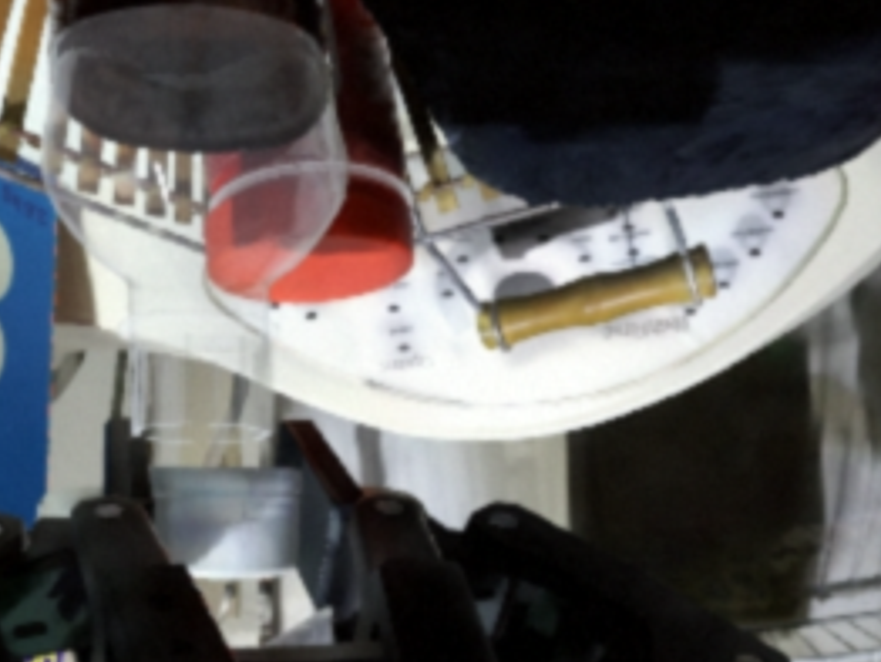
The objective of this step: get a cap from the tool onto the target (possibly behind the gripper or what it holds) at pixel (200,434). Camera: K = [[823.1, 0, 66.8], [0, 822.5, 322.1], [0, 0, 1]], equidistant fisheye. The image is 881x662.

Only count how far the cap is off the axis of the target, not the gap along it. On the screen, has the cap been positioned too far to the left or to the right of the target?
It has been positioned too far to the right.
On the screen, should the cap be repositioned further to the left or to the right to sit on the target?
It should be repositioned further to the left.
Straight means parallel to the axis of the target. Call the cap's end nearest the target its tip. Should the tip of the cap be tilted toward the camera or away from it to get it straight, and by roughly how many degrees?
Away from the camera, 4.3°
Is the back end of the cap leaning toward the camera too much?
No
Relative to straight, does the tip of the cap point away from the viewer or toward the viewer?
toward
